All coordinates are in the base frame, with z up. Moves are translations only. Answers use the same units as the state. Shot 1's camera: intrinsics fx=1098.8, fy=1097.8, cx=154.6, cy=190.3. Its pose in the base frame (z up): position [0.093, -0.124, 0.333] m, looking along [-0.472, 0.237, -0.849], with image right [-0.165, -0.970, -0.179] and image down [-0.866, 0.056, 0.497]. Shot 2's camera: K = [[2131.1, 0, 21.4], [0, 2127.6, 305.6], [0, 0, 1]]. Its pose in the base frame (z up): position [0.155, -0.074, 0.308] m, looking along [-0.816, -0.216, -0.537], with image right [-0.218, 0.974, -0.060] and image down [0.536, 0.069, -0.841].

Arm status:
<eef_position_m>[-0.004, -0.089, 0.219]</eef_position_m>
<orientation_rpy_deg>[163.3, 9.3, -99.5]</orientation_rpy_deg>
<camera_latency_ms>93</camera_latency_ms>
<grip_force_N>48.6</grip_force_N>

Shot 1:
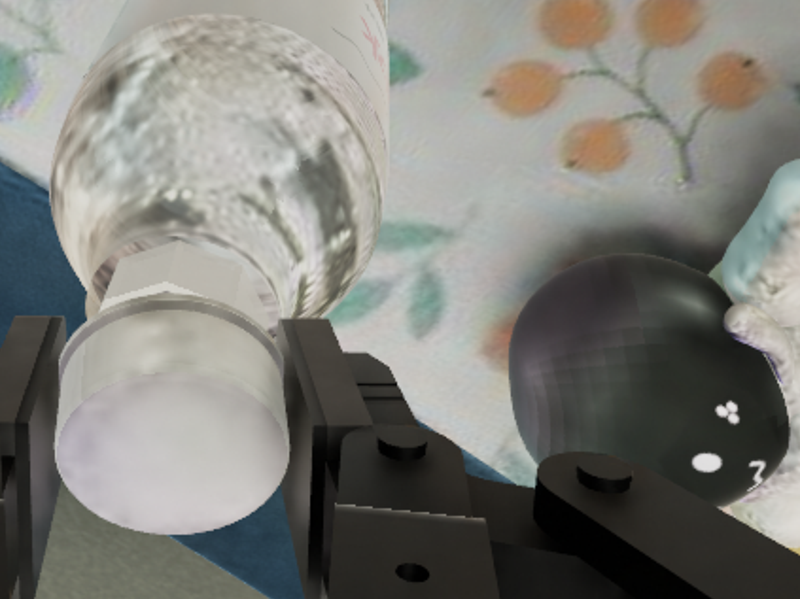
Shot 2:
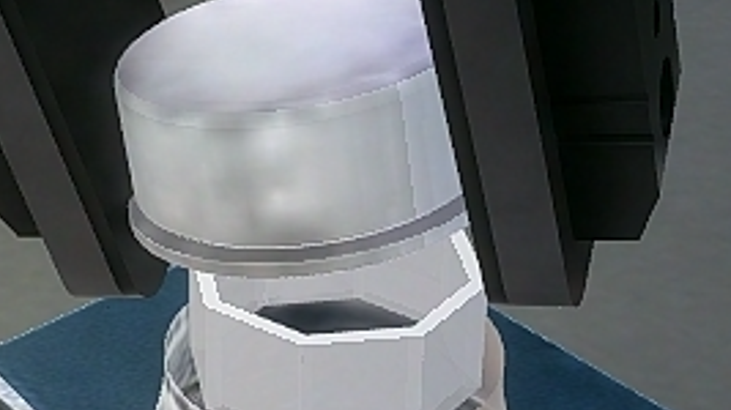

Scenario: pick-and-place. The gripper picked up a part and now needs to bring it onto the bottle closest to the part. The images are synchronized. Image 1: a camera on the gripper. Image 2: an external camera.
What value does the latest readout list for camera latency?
93 ms
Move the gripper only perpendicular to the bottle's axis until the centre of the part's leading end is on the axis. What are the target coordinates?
[-0.005, -0.087, 0.219]
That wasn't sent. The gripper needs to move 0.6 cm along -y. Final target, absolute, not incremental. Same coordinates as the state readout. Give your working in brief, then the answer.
Now at [-0.004, -0.089, 0.219]
Move by [0.000, -0.006, 0.000]
x: -0.004 + 0.000 = -0.004
y: -0.089 - 0.006 = -0.095
z: 0.219 + 0.000 = 0.219
So: [-0.004, -0.095, 0.219]
